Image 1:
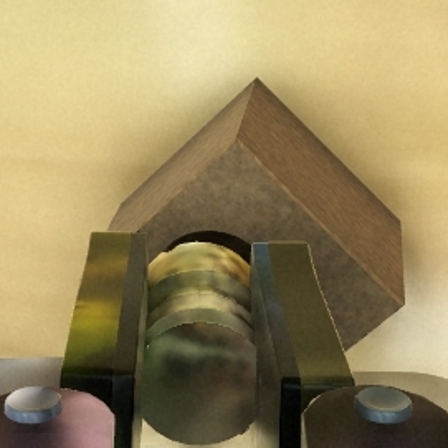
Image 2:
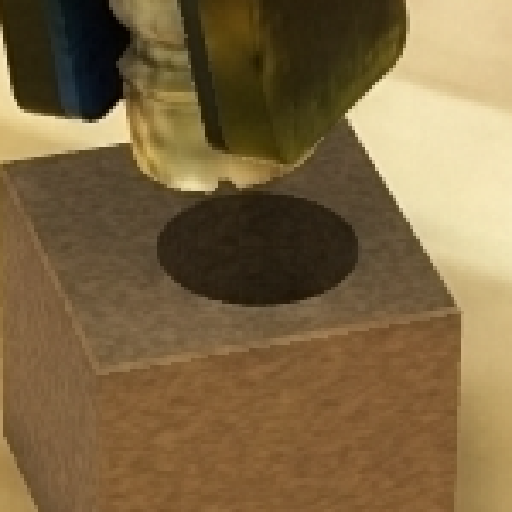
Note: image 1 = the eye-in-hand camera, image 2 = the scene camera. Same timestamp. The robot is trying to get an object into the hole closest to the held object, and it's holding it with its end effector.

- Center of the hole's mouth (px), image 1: (212, 288)
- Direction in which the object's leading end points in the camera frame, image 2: [0.12, 0.86, 0.50]
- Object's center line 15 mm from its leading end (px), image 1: (200, 354)
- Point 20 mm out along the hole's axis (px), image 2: (260, 42)
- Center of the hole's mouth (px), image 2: (258, 248)
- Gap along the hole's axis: 12 mm
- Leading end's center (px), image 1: (198, 296)
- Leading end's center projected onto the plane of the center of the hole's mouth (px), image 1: (211, 253)
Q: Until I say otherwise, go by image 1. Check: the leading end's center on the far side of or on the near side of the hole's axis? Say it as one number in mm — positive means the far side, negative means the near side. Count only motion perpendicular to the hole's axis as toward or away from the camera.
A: -5
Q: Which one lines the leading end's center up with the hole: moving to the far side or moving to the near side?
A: Far side
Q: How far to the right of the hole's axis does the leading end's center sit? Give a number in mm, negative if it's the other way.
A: -1
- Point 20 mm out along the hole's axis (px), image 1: (190, 363)
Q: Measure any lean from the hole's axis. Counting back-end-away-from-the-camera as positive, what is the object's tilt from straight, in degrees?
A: -4 degrees
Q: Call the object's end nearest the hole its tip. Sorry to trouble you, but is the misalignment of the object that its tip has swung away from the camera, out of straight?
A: Yes
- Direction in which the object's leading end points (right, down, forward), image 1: [-0.01, -0.28, 0.96]
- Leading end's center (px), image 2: (230, 151)
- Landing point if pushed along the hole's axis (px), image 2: (230, 279)
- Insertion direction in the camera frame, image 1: [0.15, -0.31, 0.94]
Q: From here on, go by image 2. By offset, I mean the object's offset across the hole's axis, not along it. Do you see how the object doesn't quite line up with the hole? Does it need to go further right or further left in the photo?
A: It needs to go further right.
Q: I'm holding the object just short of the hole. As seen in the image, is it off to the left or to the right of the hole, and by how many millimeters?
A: To the left, 2 mm
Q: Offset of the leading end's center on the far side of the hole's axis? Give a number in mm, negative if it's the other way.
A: -5
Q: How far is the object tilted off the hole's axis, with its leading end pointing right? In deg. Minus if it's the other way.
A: 9
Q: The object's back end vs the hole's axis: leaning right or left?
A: Left
